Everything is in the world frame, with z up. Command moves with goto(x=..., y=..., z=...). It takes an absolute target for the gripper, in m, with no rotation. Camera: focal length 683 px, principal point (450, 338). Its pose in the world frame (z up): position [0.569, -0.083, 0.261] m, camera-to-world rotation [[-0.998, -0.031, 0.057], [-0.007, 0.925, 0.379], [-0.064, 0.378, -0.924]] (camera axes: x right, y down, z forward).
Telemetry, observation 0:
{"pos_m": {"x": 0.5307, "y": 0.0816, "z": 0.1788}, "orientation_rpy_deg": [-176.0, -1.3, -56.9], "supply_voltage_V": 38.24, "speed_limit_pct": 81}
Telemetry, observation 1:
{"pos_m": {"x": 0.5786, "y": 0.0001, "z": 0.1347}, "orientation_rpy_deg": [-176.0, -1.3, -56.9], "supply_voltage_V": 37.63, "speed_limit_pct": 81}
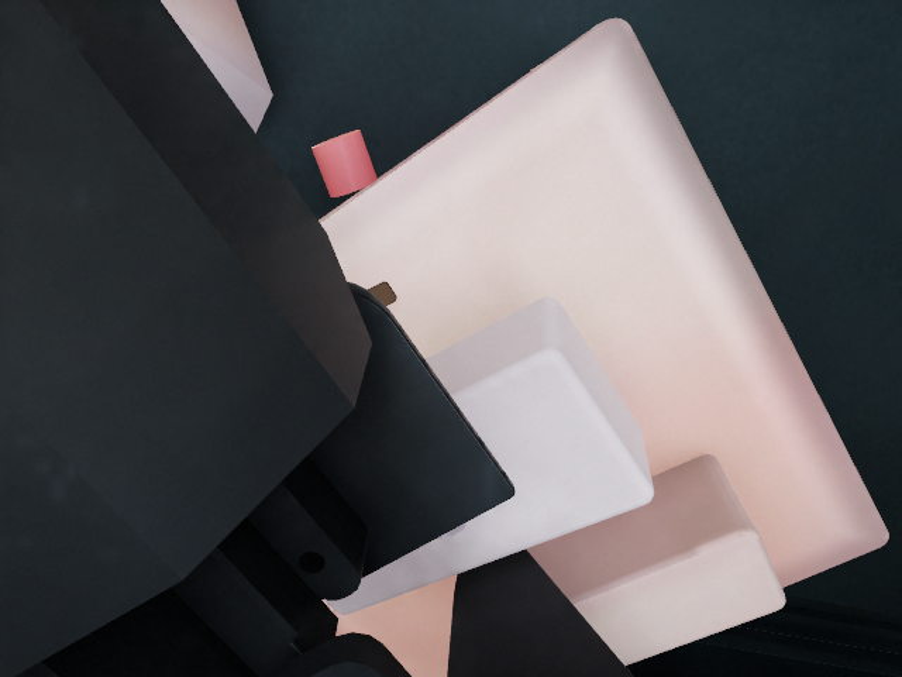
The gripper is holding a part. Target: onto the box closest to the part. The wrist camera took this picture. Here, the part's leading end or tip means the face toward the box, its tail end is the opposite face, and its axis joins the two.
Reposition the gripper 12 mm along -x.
goto(x=0.5666, y=0.0001, z=0.1347)
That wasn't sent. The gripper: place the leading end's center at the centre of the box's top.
goto(x=0.5668, y=0.0181, z=0.1159)
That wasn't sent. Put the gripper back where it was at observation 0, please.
goto(x=0.5307, y=0.0816, z=0.1788)
